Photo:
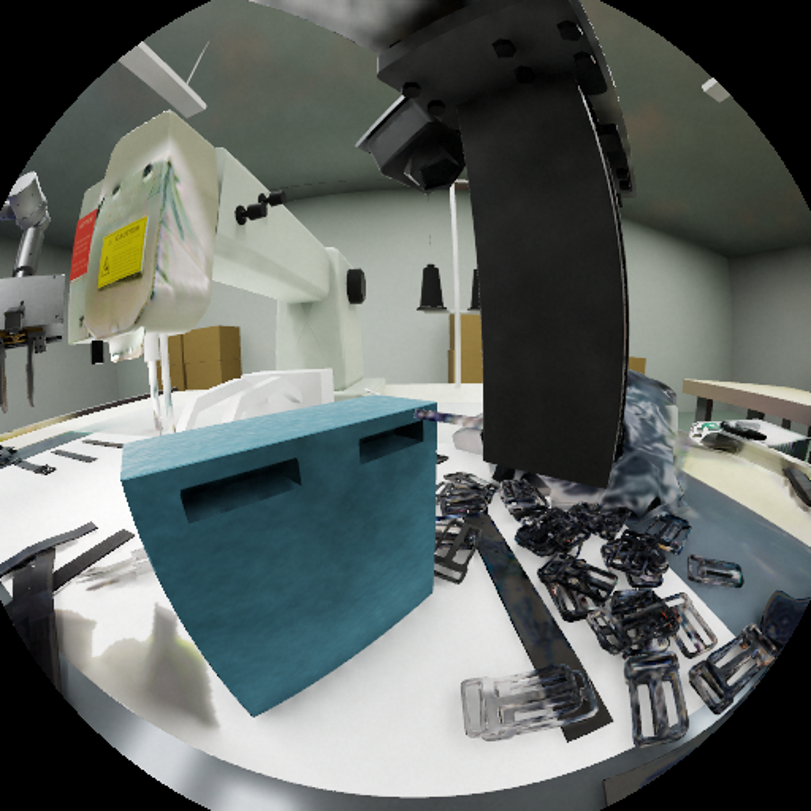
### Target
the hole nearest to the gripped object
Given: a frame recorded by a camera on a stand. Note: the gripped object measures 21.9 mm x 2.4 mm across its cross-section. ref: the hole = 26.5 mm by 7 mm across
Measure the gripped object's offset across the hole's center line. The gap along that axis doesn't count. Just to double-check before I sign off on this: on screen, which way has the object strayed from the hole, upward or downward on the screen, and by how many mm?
Upward, 9 mm

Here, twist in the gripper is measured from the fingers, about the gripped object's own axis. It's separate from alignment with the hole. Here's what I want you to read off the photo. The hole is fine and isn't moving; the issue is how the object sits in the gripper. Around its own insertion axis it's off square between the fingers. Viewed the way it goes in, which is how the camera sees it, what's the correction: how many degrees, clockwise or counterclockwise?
15 degrees counterclockwise

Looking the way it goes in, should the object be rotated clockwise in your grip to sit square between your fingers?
No

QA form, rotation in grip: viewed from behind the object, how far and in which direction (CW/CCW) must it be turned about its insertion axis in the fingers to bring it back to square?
15° CCW

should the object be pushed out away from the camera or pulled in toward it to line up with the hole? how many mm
pulled in toward the camera, 8 mm

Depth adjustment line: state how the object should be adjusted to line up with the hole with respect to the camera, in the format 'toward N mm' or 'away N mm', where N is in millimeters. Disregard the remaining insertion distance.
toward 8 mm

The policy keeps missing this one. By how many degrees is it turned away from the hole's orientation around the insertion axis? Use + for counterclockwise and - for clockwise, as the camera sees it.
-14°

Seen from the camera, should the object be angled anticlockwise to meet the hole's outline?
Yes
